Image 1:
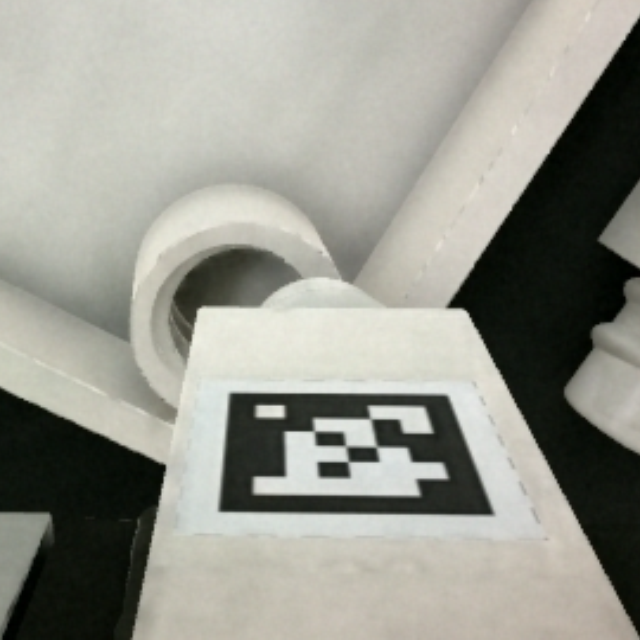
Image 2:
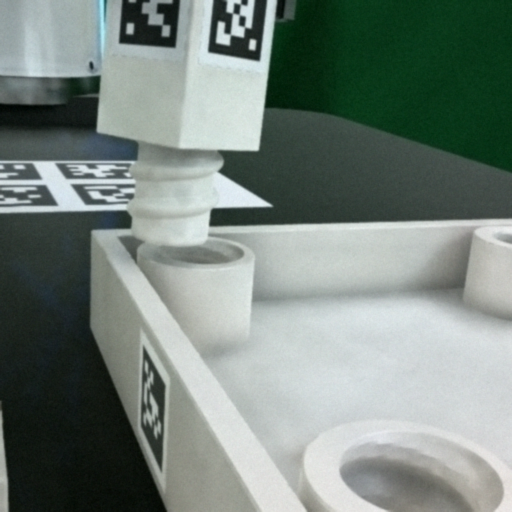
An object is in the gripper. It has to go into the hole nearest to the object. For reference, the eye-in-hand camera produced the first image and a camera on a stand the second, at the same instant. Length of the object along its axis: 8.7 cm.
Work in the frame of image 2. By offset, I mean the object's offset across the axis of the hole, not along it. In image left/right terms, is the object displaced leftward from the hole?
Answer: Yes
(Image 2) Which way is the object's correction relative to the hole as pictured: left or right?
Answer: Right
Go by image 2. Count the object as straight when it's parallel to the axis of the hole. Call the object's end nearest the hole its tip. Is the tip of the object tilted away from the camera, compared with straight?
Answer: No
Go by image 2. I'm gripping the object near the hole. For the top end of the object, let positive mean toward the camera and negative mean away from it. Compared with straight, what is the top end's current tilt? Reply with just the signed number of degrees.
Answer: -5
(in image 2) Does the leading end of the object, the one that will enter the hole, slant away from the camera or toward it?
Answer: toward
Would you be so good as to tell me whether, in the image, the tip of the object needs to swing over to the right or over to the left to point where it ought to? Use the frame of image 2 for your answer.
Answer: It needs to swing 3° over to the right.
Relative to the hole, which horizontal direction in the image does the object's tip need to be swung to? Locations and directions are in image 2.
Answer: Right
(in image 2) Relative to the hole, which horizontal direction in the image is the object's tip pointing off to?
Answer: Left
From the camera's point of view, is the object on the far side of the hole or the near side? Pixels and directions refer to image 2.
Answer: The near side
